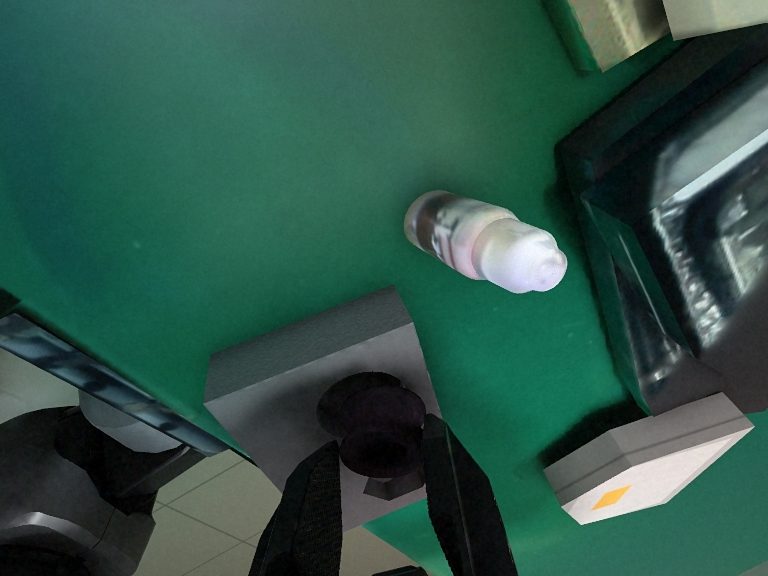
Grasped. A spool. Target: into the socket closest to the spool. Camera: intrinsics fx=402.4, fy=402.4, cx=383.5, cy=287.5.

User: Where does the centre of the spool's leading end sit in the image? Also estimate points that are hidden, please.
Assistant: (383, 413)
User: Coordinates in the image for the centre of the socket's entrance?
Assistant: (363, 406)
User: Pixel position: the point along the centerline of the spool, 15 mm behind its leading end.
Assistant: (385, 450)
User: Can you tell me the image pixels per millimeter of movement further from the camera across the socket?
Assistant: 1.7
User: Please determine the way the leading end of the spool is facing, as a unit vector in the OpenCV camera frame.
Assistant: [-0.05, -0.60, 0.80]
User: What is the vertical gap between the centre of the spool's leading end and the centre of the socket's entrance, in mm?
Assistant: 5.2 mm
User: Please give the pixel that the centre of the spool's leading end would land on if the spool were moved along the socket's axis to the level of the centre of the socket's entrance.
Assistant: (379, 403)
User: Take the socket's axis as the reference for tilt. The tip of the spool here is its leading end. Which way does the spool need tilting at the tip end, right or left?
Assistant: Left
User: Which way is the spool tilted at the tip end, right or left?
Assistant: Right
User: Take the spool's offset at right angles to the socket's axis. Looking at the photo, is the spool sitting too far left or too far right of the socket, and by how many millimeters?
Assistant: Too far right, 6.5 mm
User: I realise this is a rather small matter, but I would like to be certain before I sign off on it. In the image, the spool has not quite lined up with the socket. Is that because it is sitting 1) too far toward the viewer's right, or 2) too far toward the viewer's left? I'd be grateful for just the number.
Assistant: 1
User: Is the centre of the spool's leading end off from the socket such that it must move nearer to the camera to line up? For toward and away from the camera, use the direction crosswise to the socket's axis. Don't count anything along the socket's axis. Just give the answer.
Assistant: yes
